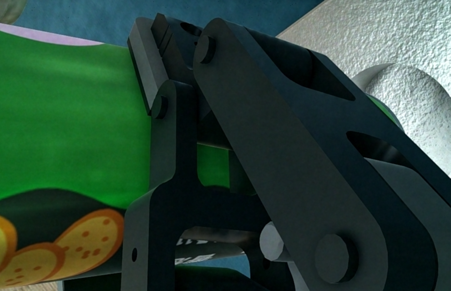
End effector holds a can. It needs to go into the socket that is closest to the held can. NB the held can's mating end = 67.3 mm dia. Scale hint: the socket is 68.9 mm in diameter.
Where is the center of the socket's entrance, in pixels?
[390, 132]

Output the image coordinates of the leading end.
[340, 164]

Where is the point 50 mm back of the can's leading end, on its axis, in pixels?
[260, 162]

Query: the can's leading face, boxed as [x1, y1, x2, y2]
[284, 89, 411, 241]

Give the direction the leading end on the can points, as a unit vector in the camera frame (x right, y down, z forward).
[0.77, 0.04, 0.64]

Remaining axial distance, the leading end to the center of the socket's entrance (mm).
44.6 mm

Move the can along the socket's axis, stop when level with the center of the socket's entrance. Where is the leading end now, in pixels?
[389, 146]

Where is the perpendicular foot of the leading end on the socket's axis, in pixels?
[341, 148]

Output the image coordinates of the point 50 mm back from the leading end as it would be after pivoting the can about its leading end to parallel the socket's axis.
[267, 192]

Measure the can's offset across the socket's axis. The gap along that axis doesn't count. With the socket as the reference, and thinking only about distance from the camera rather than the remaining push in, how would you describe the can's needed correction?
Closer to the camera

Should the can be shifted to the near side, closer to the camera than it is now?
Yes

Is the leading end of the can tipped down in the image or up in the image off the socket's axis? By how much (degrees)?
Down, 13.3 degrees

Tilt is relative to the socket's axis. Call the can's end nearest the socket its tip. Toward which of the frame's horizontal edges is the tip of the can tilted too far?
Toward the bottom edge

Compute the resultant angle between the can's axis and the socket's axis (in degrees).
13.3 degrees
